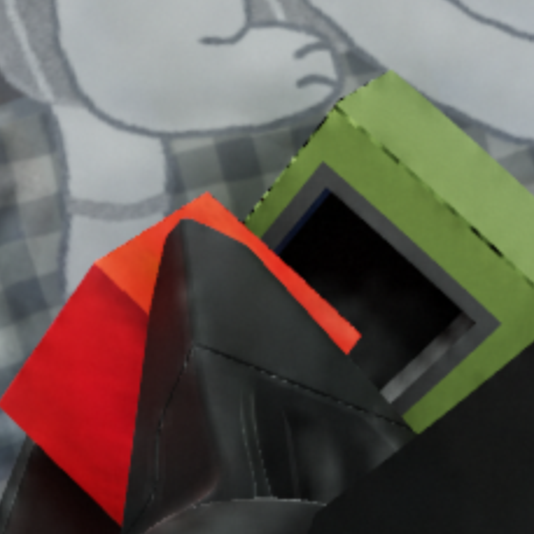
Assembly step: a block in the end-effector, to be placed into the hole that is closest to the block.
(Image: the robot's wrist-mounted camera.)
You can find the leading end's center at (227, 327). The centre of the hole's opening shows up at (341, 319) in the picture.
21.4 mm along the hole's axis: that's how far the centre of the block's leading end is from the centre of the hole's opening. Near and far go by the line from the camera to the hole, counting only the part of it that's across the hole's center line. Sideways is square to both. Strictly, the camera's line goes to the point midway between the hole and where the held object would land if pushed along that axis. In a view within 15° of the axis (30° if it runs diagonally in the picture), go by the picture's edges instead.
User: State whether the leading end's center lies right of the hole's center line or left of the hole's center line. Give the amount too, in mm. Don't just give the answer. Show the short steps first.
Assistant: Leading end at (227, 327), hole at (341, 319)
Gap along the axis ≈ 21.4 mm
Pushed straight in, it lands at (279, 276)
Its miss has a component of 75.1 px left
Scale that way ≈ 5.91 px/mm
Offset = 75.1 / 5.91 = 12.7 mm
Final answer: Left, 12.7 mm
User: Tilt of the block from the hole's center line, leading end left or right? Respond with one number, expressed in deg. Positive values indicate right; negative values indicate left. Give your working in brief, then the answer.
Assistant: Leading end at (227, 327)
20 mm back along its center line: (163, 386)
If it were straight, that would be at (165, 388)
The difference has a component of 2.0 px left
At about 7.55 px/mm, that's 2.0 / 7.55 = 0.3 mm
Its back end leans asin(0.3 / 20) = 1° that way, so its leading end points right
Final answer: +1
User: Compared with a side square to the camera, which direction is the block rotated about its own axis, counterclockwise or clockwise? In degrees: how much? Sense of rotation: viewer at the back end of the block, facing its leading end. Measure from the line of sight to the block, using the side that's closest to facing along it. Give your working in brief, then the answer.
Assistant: Across its leading end, its midline runs from (156, 259) to (299, 395)
Square to the camera, that would run from (160, 255) to (295, 399)
So it's rolled about 4° counterclockwise
Final answer: Counterclockwise, 4°
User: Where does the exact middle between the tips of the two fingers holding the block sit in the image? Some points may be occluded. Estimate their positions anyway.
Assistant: (143, 323)
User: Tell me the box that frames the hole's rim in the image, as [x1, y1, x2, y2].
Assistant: [219, 186, 476, 437]
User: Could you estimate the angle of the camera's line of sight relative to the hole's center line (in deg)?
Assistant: 30°
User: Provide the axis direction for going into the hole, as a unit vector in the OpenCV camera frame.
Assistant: [0.46, -0.37, 0.80]
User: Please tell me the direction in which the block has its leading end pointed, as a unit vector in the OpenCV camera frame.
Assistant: [0.47, -0.37, 0.80]
